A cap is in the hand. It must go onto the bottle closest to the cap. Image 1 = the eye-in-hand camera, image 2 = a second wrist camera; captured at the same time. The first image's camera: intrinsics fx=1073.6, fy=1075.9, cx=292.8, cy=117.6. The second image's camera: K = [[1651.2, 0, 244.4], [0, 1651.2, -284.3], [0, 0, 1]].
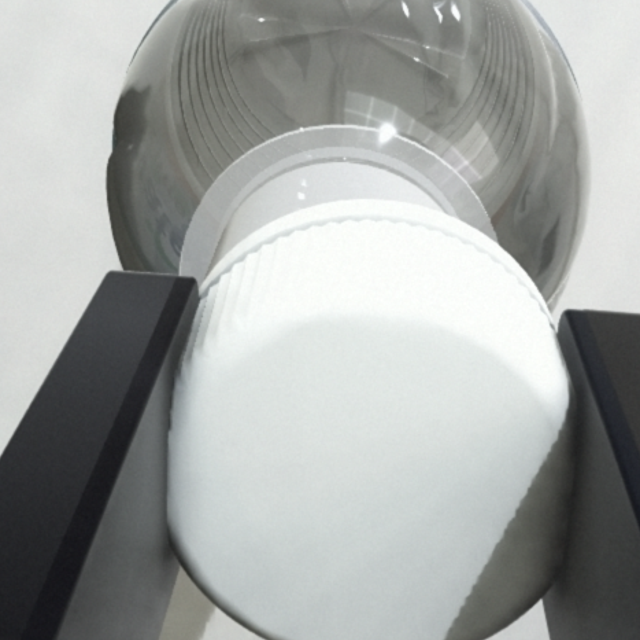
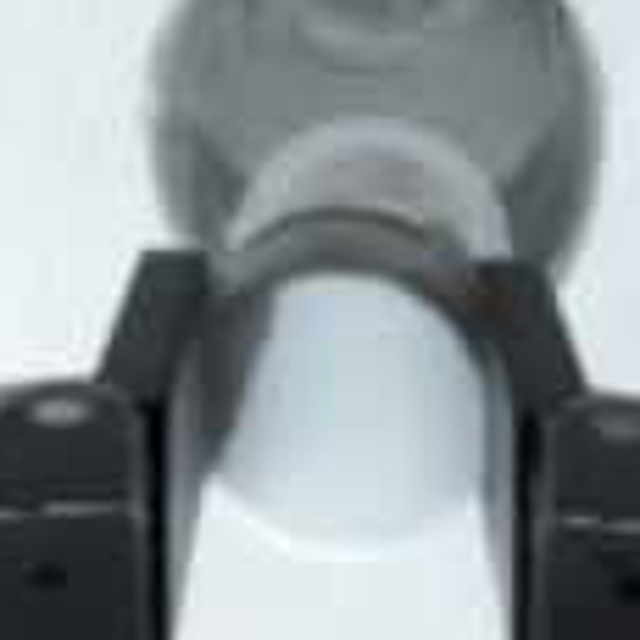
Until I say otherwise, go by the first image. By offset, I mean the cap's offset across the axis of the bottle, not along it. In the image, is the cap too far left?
No

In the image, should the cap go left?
Yes

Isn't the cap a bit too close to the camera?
Yes

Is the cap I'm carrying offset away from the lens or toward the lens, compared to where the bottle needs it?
It's offset toward the lens.

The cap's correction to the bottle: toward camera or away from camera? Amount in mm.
Away from camera, 0.6 mm.

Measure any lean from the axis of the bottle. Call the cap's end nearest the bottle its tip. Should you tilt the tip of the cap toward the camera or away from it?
away
